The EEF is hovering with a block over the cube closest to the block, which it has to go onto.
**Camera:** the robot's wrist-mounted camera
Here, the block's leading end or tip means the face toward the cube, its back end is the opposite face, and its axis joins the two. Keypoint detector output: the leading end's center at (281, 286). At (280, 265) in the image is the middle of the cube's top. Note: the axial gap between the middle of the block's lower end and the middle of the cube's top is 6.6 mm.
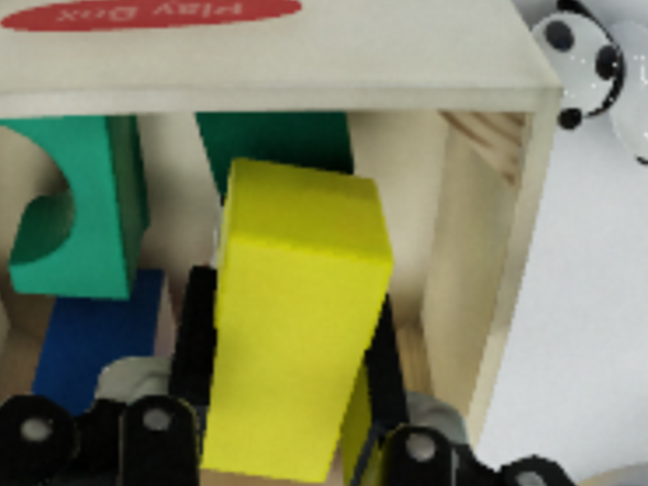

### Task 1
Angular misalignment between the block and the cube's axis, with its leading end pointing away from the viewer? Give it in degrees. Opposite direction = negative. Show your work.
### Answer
If it were straight, the block would be seen about 44° from end-on
It's seen about 37° from end-on
Its back end leans 44 - 37 = 7° toward the viewer, so its leading end points away from the viewer
=> 7

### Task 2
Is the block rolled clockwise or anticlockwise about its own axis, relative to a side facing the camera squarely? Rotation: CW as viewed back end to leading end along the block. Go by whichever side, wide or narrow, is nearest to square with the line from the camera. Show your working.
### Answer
Across its leading end, its midline runs from (214, 277) to (346, 296)
Square to the camera, that would run from (214, 284) to (348, 288)
So it's rolled about 8° clockwise
=> clockwise

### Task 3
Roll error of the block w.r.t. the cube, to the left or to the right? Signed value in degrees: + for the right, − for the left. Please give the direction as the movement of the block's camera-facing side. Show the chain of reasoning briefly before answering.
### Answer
Across its leading end, its midline runs from (214, 277) to (346, 296)
Matched to the cube, that would run from (214, 278) to (347, 295)
So it's rolled about 1° to the right
=> 1

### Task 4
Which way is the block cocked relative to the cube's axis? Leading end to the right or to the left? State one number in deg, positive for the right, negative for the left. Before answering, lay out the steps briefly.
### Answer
Leading end at (281, 286)
20 mm back along its center line: (279, 347)
If it were straight, that would be at (281, 356)
The difference has a component of 2.1 px to the left
At about 5.07 px/mm, that's 2.1 / 5.07 = 0.4 mm
Its back end leans asin(0.4 / 20) = 1° that way, so its leading end points to the right
=> 1

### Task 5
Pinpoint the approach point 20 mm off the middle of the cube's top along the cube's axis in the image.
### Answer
(280, 330)

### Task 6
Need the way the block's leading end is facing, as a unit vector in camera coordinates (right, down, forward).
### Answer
[0.03, -0.54, 0.84]

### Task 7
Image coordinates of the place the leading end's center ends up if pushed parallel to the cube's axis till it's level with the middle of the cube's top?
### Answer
(281, 266)

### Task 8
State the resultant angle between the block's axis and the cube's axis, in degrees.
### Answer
7°
